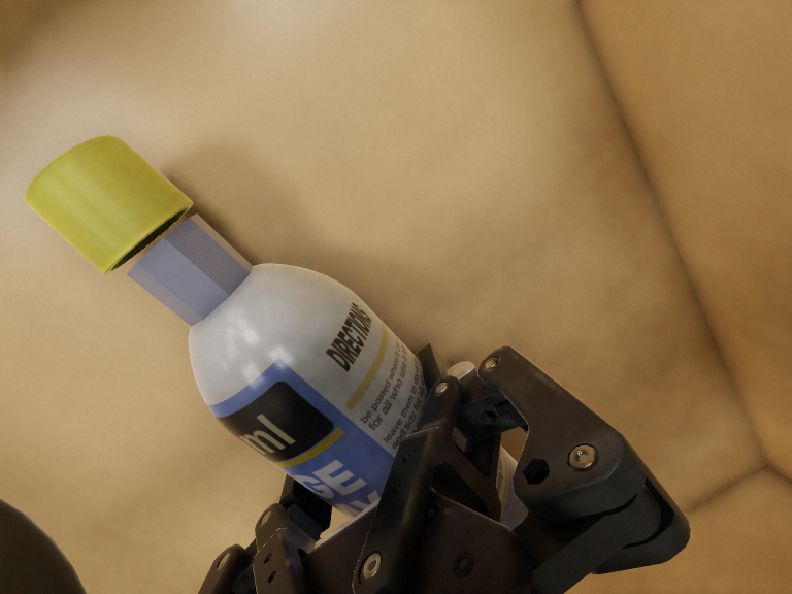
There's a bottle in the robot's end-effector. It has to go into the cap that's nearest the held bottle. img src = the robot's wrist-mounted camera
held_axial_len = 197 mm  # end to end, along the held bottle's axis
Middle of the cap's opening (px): (151, 238)
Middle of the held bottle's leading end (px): (163, 242)
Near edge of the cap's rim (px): (148, 235)
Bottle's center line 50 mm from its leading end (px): (278, 343)
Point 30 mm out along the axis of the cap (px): (224, 304)
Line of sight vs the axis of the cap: 86.2°
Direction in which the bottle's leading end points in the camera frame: [-0.62, -0.69, -0.38]
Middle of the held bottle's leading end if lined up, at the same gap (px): (159, 245)
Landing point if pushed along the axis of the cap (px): (155, 235)
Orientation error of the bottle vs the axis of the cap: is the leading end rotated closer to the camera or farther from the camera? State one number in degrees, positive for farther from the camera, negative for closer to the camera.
0.8
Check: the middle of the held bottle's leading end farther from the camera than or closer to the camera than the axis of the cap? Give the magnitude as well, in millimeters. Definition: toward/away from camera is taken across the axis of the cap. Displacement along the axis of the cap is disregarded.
Unclear from this view: probably between 2.0 mm closer and 16.0 mm farther. A closer look or another angle would help.
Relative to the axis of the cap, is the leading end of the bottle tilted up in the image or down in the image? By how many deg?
Down, 1.1°
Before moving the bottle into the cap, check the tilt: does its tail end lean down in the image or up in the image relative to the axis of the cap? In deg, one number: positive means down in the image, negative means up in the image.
-1.1
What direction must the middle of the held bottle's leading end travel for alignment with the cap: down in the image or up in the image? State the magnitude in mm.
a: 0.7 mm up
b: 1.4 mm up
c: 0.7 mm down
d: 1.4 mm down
d
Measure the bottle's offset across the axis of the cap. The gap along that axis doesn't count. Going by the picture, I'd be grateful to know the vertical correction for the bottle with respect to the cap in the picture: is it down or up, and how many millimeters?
Down, 1.4 mm
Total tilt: 1.4°
